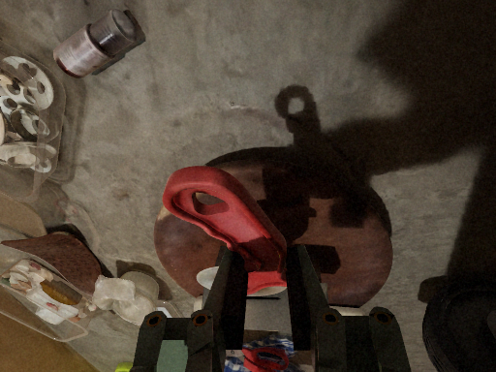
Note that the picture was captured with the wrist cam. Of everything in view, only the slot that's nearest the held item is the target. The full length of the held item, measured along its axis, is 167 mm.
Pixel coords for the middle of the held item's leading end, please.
[245, 296]
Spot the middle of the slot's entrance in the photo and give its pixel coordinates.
[247, 297]
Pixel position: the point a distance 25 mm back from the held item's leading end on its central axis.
[242, 287]
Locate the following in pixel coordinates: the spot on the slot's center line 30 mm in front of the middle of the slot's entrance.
[244, 298]
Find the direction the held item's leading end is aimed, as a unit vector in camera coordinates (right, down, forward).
[0.08, 0.61, 0.79]
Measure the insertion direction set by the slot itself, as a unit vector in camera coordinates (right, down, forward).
[0.08, 0.39, 0.92]
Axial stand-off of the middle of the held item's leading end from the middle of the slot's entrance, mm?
Can't tell exactly from nearly end-on: roughly 0 to 11 mm. A look from the side would settle it.
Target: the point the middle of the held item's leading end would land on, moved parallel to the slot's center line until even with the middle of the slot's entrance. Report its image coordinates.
[245, 296]
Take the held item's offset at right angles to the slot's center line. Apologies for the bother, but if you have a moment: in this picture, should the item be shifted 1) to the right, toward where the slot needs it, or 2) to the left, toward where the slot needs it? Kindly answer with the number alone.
1
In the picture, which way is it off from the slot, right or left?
left
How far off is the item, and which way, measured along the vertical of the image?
1.4 mm toward the top
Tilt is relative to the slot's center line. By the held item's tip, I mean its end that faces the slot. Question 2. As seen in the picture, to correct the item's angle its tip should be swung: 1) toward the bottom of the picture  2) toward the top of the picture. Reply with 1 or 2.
2
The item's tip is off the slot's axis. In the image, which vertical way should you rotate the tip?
Up
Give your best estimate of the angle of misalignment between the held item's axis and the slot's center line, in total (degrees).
14.8
